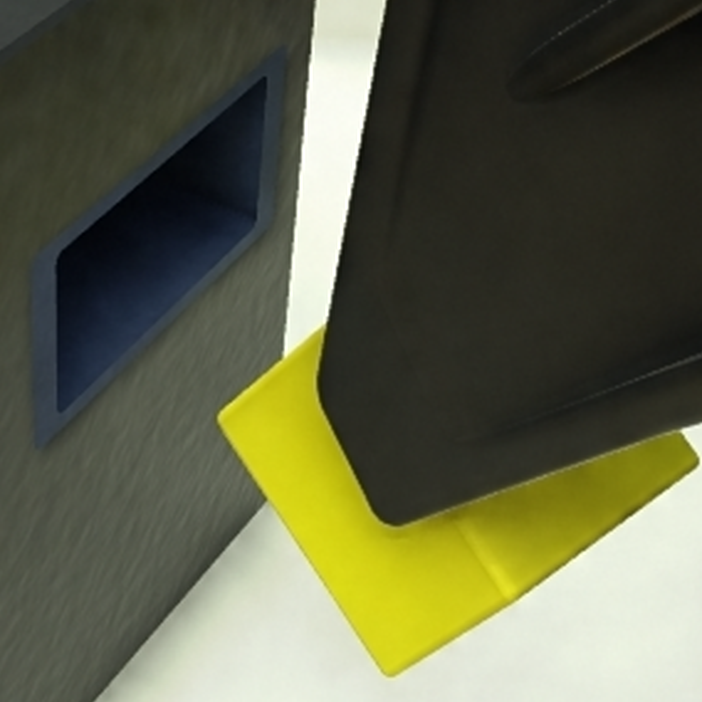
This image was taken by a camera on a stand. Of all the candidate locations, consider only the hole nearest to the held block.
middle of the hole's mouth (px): [165, 239]
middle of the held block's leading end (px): [381, 315]
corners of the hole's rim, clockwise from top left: [55, 256], [267, 72], [256, 226], [57, 417]
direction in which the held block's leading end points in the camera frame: [-0.55, -0.82, 0.13]
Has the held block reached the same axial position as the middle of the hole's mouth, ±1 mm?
no
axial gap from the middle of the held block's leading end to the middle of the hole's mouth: 19 mm
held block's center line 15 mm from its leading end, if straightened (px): [545, 385]
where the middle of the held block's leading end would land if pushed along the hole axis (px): [183, 232]
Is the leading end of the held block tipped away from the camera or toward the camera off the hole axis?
toward
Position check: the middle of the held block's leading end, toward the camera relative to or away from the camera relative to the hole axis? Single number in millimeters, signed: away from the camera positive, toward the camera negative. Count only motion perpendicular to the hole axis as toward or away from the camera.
3
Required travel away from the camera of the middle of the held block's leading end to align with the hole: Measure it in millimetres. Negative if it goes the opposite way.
-3
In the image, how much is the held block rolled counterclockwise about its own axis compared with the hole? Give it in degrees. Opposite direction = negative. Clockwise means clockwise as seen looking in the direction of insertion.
-10.5
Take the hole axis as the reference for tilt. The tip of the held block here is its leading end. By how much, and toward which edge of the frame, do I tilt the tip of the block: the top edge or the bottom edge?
32.7° toward the bottom edge
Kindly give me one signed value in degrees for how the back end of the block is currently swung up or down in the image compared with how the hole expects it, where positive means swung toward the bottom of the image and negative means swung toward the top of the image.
+32.7°
